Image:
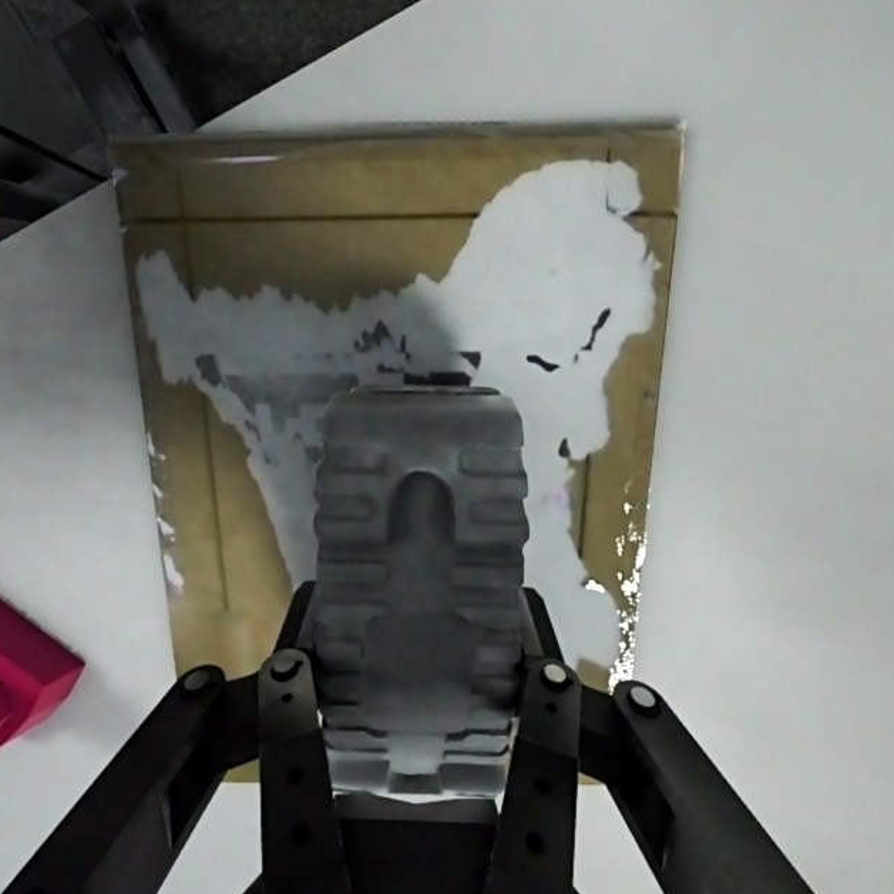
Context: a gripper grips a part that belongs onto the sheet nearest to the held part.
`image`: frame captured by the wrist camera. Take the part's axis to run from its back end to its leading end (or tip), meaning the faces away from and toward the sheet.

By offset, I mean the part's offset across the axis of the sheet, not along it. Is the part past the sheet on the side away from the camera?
Yes
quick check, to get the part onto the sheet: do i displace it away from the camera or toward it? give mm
toward the camera, 11.7 mm
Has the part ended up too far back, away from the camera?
Yes
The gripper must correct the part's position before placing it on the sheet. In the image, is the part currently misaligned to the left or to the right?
To the right
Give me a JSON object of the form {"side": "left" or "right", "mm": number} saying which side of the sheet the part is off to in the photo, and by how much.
{"side": "right", "mm": 11.7}
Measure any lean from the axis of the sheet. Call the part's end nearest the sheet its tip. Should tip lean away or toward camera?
away
